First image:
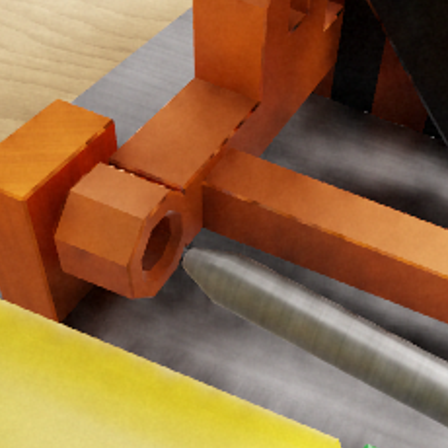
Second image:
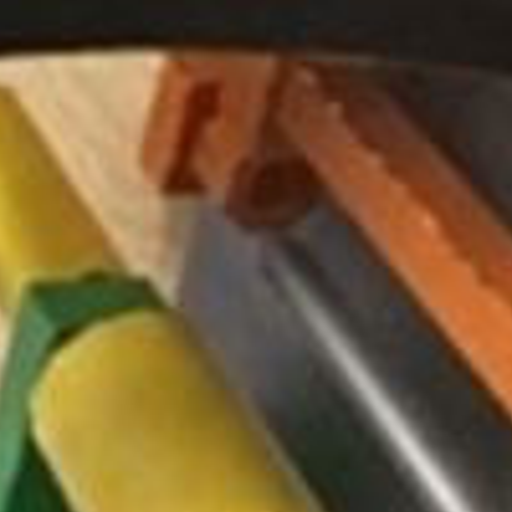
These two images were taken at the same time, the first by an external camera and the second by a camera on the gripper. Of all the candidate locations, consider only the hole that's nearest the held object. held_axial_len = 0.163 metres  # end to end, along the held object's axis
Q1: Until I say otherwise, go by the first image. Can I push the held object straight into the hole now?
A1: Not yet. Tilt the held object's back end 6 deg toward the top of the picture, pivoting on its leading end. Move the held object 4.4 mm further from the camera. Then push it straight in.
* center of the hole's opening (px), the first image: (161, 246)
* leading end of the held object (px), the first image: (187, 256)
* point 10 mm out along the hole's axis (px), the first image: (240, 277)
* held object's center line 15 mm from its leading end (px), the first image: (308, 321)
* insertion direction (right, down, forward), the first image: [-0.93, -0.36, 0.09]
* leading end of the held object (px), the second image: (265, 234)
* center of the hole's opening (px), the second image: (279, 188)
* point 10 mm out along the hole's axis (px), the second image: (318, 238)
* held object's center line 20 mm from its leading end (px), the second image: (352, 354)
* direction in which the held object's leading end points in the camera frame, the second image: [-0.57, -0.61, 0.55]
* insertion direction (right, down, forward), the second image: [-0.55, -0.54, 0.63]
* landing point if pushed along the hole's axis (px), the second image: (246, 209)
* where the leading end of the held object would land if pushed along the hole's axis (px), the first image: (146, 240)

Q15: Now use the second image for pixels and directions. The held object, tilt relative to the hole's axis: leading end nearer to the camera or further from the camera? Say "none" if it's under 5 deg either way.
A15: nearer

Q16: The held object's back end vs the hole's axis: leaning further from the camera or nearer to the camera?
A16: further
